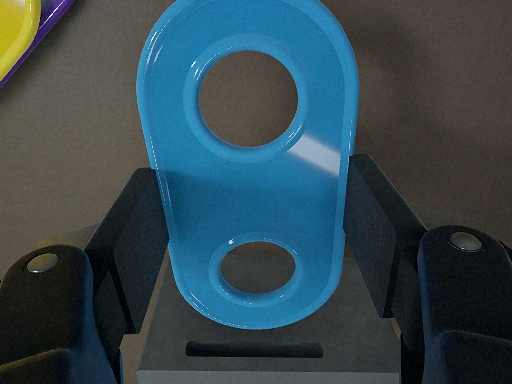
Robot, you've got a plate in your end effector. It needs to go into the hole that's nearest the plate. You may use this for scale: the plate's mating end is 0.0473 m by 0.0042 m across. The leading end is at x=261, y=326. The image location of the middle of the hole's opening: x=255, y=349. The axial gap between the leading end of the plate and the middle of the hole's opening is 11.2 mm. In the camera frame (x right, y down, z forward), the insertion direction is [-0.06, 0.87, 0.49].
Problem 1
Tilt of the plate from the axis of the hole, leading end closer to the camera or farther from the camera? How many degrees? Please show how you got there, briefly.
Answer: If it were straight, the plate would be seen about 40° from end-on
It's seen about 39° from end-on
Its back end leans 40 - 39 = 1° closer to the camera, so its leading end points farther from the camera
Answer: Farther, 1 degree

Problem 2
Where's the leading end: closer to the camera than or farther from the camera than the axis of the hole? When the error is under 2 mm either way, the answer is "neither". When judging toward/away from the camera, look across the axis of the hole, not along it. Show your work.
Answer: Leading end at x=261, y=326, hole at x=255, y=349
Gap along the axis ≈ 11.2 mm
Pushed straight in, it lands at x=259, y=347
Its miss has a component of 2.3 px farther from the camera
Scale that way ≈ 2.41 px/mm
Offset = 2.3 / 2.41 = 1.0 mm
Answer: neither

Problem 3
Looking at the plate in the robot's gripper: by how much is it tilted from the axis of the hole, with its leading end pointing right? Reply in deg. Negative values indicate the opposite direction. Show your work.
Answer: Leading end at x=261, y=326
50 mm back along its center line: x=253, y=203
If it were straight, that would be at x=273, y=202
The difference has a component of 19.6 px left
At about 3.62 px/mm, that's 19.6 / 3.62 = 5.4 mm
Its back end leans asin(5.4 / 50) = 6° that way, so its leading end points right
Answer: +6

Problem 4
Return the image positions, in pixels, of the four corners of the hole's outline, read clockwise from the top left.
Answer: x=186, y=340, x=321, y=342, x=324, y=358, x=184, y=356

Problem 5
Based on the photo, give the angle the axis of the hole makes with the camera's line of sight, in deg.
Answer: 37 degrees

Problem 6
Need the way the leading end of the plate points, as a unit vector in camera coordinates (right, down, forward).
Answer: [0.05, 0.86, 0.50]
